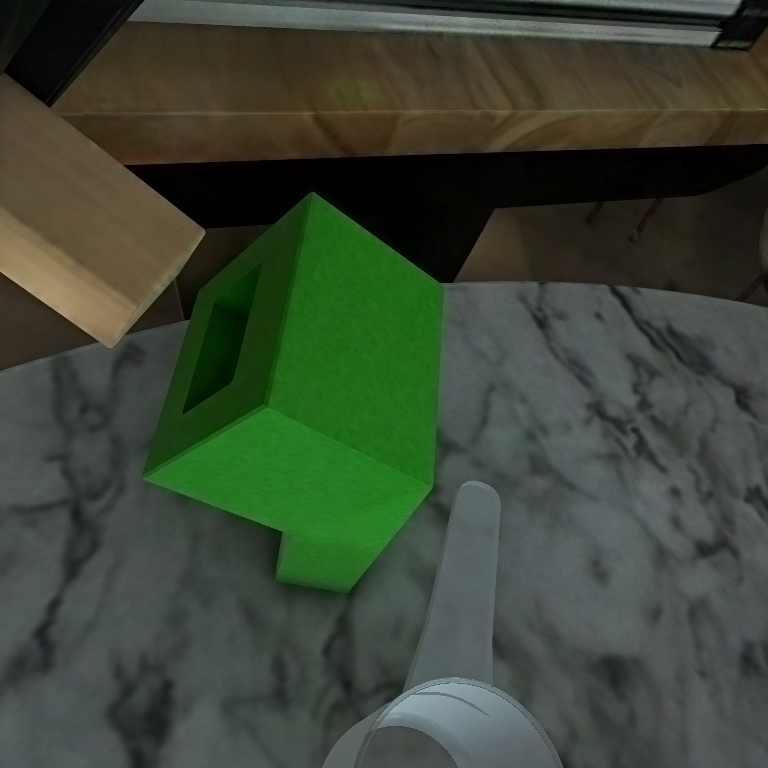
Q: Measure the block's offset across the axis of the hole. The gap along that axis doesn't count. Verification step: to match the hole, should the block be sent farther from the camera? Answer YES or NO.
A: YES
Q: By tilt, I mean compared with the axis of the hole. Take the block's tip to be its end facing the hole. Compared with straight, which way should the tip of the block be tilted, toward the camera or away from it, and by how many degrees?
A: Away from the camera, 17°
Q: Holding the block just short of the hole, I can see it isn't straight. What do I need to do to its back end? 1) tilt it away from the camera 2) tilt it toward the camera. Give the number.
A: 2
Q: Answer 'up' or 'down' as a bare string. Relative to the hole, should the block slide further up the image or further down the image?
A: down
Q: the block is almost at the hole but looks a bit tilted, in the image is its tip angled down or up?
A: its tip is angled down.
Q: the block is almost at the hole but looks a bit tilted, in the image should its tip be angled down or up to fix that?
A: its tip should be angled up.
